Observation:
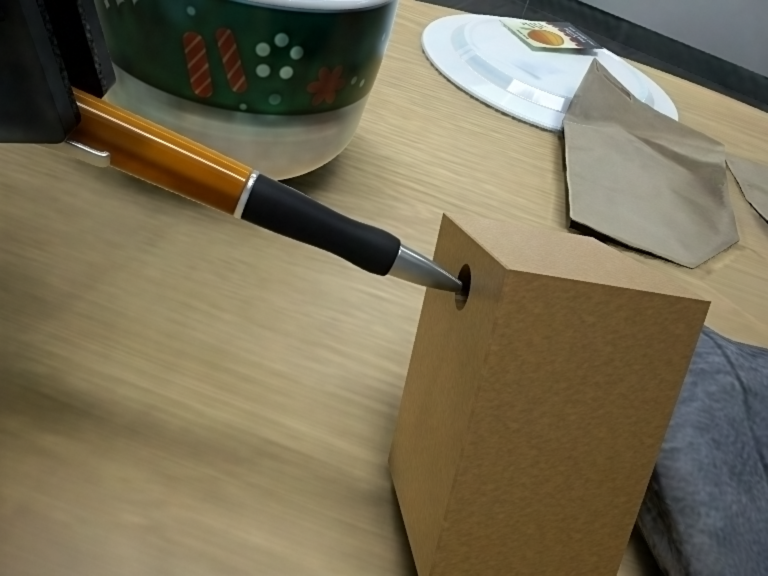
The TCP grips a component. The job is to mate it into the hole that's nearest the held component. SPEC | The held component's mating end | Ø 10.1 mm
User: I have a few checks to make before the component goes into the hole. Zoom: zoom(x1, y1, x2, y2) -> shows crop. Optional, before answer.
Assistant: zoom(280, 170, 510, 400)
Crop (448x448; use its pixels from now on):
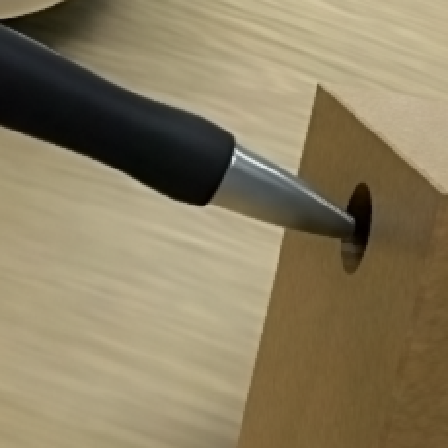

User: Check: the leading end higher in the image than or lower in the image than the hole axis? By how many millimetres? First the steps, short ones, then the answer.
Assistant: Leading end at (351, 229), hole at (355, 228)
Gap along the axis ≈ 0.4 mm
Pushed straight in, it lands at (355, 230)
Its miss has a component of 2.0 px toward the bottom of the picture
Scale that way ≈ 8.41 px/mm
Offset = 2.0 / 8.41 = 0.2 mm
So: 0.2 mm lower

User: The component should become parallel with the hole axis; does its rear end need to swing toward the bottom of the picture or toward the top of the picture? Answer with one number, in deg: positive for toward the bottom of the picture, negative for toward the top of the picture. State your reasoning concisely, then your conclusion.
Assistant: Leading end at (351, 229)
30 mm back along its center line: (120, 128)
If it were straight, that would be at (103, 191)
The difference has a component of 65.0 px toward the top of the picture
At about 8.73 px/mm, that's 65.0 / 8.73 = 7.4 mm
Its rear end leans asin(7.4 / 30) = 14° that way, so its leading end points toward the bottom of the picture
So: 14
